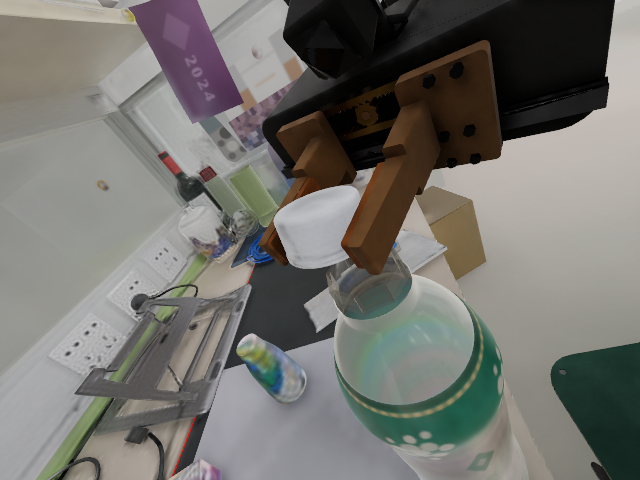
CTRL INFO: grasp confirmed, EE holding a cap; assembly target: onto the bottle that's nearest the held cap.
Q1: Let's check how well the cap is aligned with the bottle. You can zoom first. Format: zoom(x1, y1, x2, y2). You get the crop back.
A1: zoom(220, 150, 430, 360)
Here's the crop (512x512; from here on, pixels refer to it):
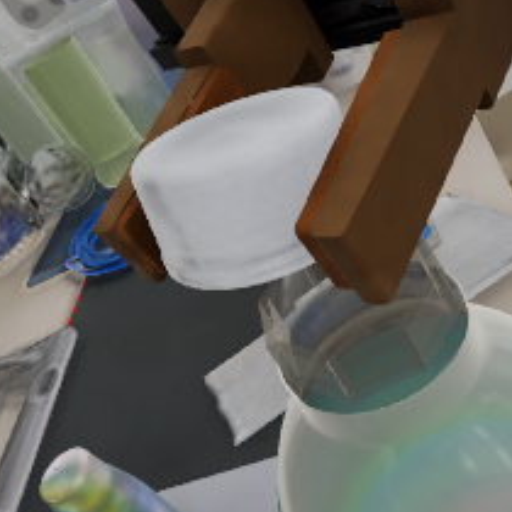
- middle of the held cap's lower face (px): (266, 229)
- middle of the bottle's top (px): (343, 284)
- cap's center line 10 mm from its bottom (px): (243, 167)
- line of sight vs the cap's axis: 66°
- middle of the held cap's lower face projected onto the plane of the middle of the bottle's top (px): (281, 253)
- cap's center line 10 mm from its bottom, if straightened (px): (233, 175)
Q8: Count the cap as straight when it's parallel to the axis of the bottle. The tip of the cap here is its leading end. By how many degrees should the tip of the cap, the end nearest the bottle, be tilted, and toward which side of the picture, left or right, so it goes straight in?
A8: 10° to the right
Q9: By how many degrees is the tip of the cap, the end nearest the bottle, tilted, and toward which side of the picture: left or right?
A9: 10° to the left
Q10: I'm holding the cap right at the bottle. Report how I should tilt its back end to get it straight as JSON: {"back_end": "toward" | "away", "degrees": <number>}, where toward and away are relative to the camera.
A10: {"back_end": "toward", "degrees": 6}
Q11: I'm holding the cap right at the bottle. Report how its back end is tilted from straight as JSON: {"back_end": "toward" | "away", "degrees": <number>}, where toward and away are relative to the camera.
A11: {"back_end": "away", "degrees": 6}
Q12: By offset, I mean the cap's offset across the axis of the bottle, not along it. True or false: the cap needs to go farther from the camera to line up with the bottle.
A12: False
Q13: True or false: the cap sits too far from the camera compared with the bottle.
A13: True
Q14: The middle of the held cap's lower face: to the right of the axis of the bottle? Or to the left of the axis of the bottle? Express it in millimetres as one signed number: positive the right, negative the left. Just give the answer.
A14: -5.1
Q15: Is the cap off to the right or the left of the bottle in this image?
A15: The left
